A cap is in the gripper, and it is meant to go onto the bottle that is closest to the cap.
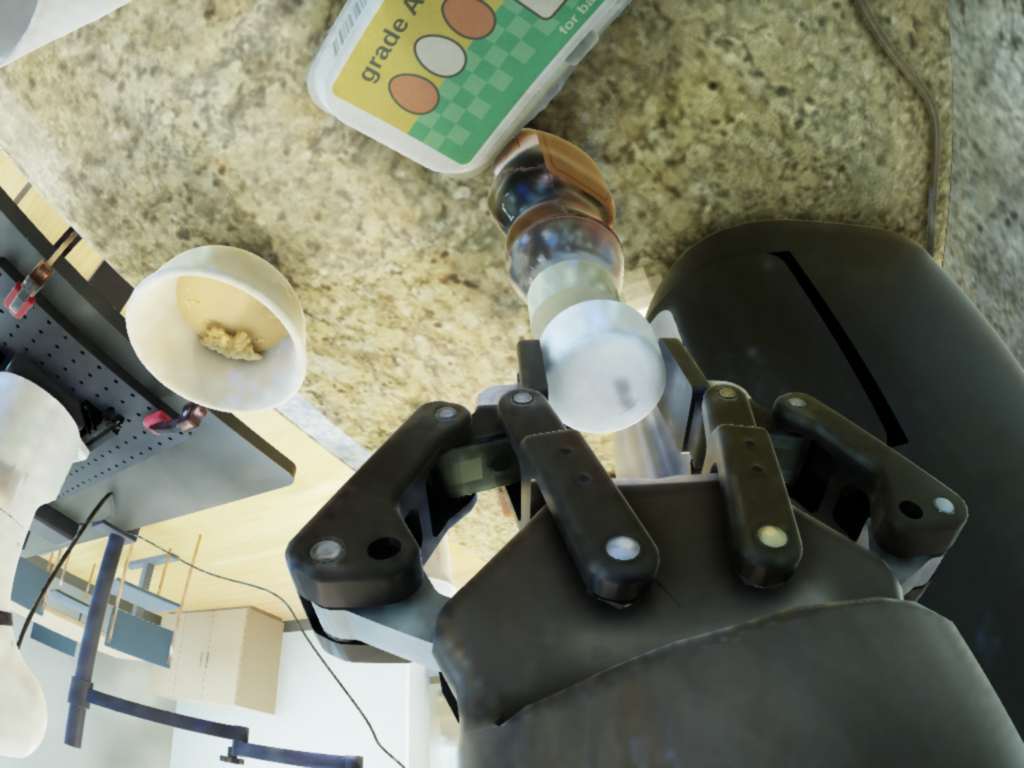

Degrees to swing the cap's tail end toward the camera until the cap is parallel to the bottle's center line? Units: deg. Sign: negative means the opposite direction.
-15
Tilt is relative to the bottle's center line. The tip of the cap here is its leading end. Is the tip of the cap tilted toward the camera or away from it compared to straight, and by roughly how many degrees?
Away from the camera, 15°
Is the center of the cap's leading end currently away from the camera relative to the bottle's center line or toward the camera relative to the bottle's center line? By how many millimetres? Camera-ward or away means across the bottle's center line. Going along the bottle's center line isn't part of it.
toward, 3.1 mm
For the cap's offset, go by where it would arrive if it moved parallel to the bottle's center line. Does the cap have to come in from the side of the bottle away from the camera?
No
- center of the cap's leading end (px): [597, 354]
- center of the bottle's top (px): [577, 324]
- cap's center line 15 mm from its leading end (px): [603, 378]
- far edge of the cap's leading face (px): [607, 402]
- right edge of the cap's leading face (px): [656, 341]
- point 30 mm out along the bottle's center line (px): [590, 385]
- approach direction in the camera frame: [-0.05, -0.75, 0.66]
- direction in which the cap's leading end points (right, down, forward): [0.01, -0.55, 0.83]
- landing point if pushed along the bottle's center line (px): [588, 315]
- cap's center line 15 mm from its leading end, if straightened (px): [604, 387]
